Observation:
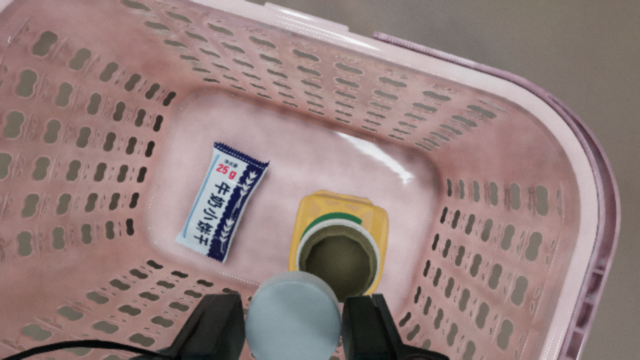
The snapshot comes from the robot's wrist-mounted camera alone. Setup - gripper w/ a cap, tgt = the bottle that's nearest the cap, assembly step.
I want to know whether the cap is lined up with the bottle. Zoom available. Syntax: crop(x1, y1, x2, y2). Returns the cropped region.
crop(230, 140, 450, 360)
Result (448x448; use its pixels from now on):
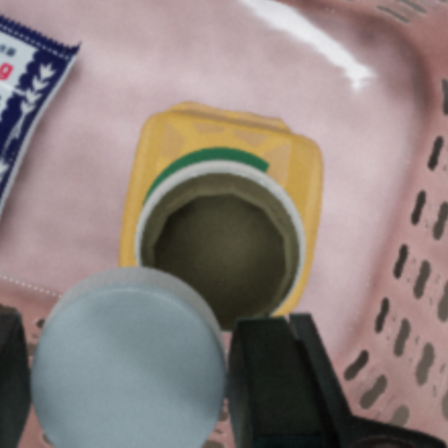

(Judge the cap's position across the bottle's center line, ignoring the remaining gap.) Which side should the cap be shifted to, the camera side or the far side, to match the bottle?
The camera side, 20.2 mm.

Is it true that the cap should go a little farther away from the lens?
No

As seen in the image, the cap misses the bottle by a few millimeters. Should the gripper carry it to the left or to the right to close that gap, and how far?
To the right, 14.1 mm
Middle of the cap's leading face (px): (131, 360)
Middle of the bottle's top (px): (219, 259)
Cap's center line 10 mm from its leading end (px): (129, 377)
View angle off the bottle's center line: 13°
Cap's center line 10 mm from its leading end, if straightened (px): (125, 378)
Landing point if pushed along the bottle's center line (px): (140, 332)
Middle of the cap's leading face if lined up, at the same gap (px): (218, 279)
